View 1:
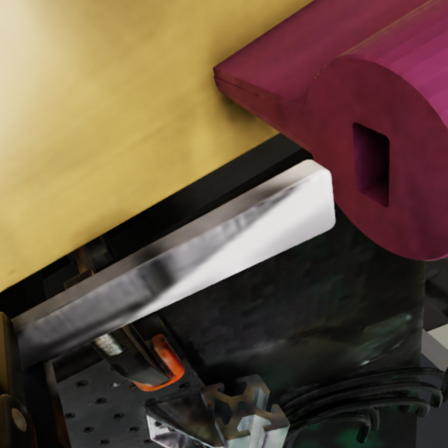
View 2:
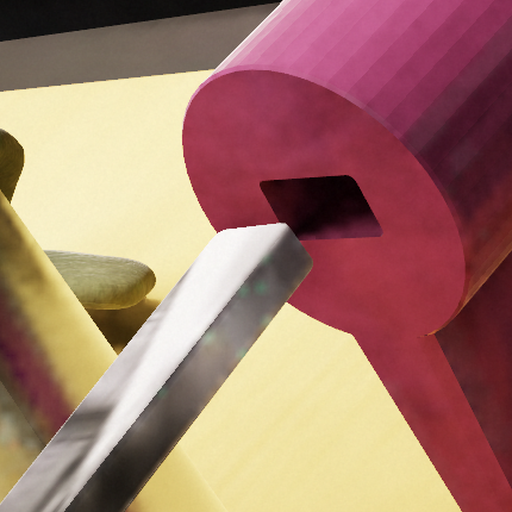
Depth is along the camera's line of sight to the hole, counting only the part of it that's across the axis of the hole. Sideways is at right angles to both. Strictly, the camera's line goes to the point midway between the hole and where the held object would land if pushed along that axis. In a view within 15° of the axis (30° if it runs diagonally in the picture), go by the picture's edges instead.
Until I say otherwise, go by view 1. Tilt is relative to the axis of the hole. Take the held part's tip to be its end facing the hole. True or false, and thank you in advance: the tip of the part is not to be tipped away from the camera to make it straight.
False
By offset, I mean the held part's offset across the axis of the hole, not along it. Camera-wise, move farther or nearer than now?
Farther
